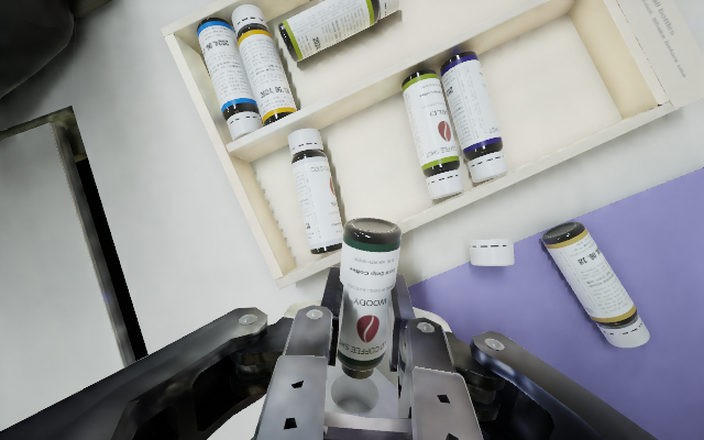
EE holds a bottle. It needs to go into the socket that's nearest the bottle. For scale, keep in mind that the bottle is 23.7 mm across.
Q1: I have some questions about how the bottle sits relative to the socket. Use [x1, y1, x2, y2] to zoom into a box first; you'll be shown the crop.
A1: [200, 40, 570, 410]
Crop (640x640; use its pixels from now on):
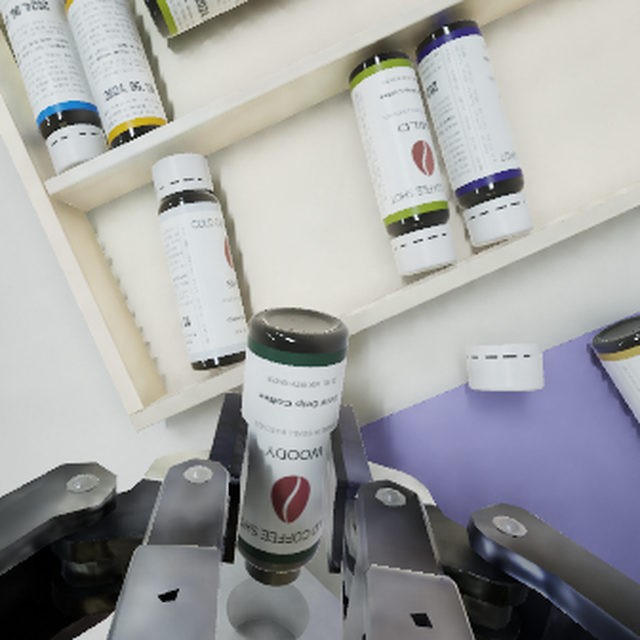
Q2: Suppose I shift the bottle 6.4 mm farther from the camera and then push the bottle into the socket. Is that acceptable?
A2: No. Swing the bottle's rear end 2° farther from the camera, pivoting on its leading end. Then make that move, and guide it straight in.
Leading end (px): [273, 562]
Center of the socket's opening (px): [267, 608]
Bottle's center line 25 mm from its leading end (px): [281, 484]
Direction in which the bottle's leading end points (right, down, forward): [-0.08, 0.95, 0.29]
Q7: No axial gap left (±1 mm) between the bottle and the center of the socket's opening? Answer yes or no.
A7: No
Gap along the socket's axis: 22.2 mm
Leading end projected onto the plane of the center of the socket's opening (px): [265, 627]
